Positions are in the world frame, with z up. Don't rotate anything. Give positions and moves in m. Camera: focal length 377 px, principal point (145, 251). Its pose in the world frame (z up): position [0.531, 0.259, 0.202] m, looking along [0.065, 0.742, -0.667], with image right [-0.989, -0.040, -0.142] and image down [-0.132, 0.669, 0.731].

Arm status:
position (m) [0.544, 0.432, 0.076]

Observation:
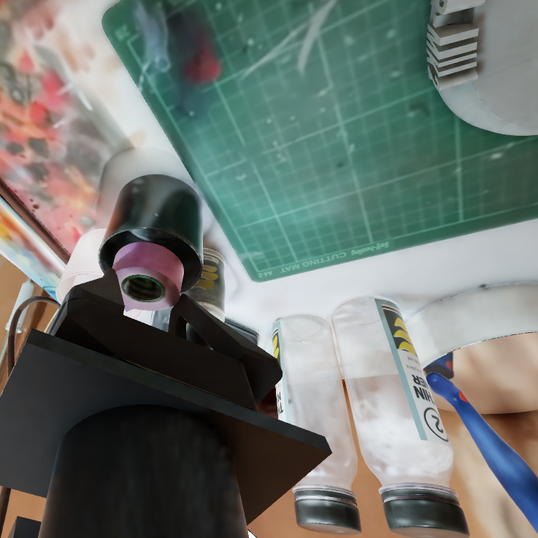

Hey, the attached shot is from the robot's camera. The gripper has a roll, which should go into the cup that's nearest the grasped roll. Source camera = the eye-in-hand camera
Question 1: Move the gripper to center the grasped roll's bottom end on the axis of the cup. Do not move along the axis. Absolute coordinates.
[0.544, 0.437, 0.076]
